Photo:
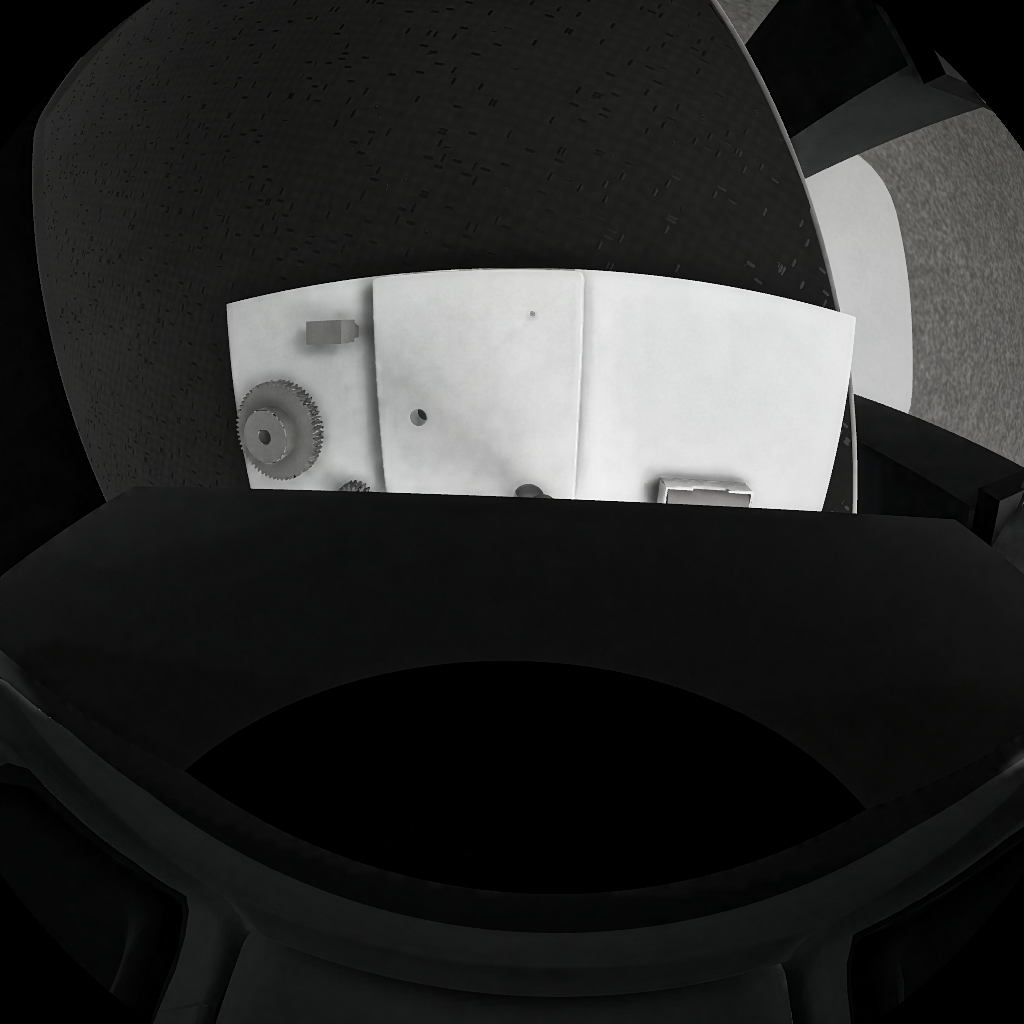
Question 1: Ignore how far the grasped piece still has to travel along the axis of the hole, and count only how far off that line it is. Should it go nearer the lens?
Yes

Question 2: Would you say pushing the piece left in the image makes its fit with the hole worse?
No

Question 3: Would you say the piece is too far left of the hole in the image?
No

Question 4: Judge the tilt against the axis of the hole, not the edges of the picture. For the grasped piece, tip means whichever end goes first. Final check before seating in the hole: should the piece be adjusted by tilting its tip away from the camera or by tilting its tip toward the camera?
It should be adjusted by tilting its tip 8° toward the camera.

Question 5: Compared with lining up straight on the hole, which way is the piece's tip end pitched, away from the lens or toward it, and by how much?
Away from the lens, 8°
